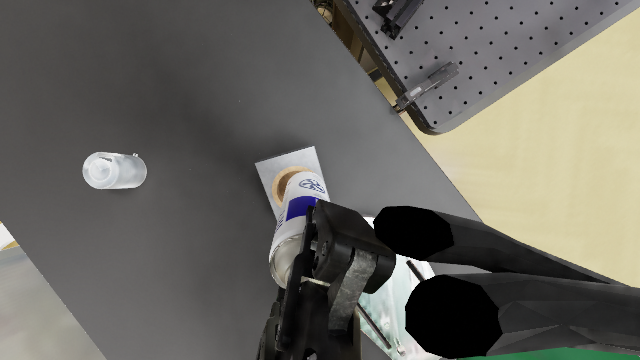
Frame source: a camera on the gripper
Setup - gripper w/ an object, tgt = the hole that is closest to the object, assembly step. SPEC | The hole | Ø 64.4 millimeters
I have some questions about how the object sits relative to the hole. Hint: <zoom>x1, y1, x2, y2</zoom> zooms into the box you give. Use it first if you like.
<zoom>220, 120, 340, 240</zoom>
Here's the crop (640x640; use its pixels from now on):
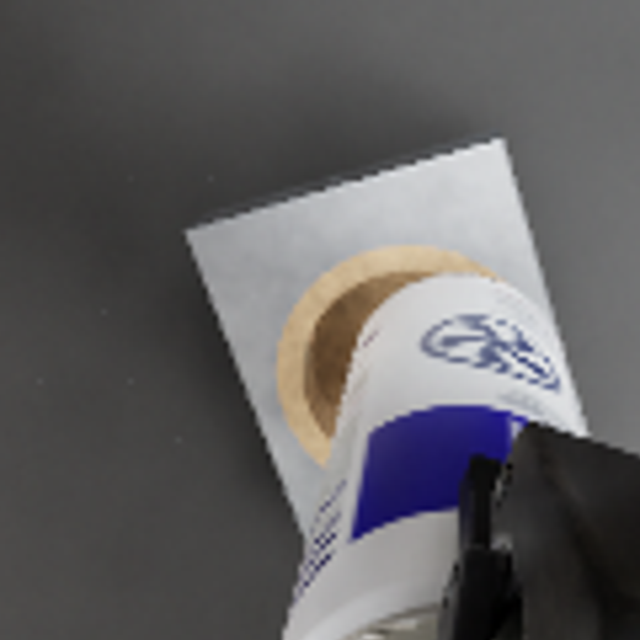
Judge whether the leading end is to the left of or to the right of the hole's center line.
right
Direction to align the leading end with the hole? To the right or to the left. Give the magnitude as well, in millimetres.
13.1 mm left
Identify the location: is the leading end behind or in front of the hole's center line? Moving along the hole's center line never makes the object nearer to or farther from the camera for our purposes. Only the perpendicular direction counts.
in front
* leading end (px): [458, 368]
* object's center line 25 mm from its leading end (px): [458, 402]
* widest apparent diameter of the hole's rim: 220 px
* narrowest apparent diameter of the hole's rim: 204 px
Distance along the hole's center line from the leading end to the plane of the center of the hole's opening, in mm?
Unclear from this far: about 0 to 9 mm. A closer look would settle it.
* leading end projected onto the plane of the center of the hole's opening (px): [458, 364]
